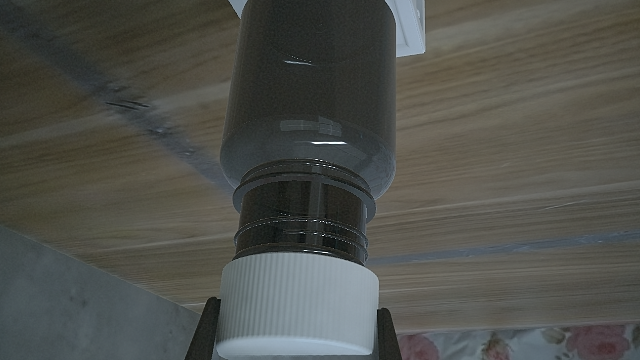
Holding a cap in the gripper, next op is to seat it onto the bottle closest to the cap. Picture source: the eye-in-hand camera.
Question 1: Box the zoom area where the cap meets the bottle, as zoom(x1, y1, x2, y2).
zoom(160, 60, 460, 360)
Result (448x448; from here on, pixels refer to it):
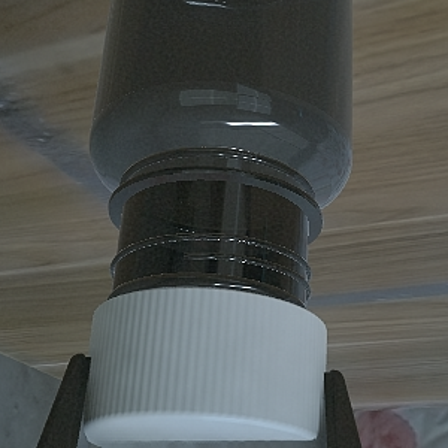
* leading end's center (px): [209, 326]
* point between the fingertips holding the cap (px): [212, 381]
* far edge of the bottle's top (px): [205, 348]
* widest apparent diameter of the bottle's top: 203 px
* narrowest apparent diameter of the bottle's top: 64 px
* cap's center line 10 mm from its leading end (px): [205, 388]
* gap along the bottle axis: 1.8 mm
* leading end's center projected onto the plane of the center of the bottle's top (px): [210, 316]
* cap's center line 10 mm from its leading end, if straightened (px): [205, 388]

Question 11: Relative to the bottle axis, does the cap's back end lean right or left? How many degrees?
0°

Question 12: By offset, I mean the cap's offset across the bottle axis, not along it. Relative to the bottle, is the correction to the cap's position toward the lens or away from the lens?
Away from the lens

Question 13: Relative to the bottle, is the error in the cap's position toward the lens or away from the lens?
Toward the lens

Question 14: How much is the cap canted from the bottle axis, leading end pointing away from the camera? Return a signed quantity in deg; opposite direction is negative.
0
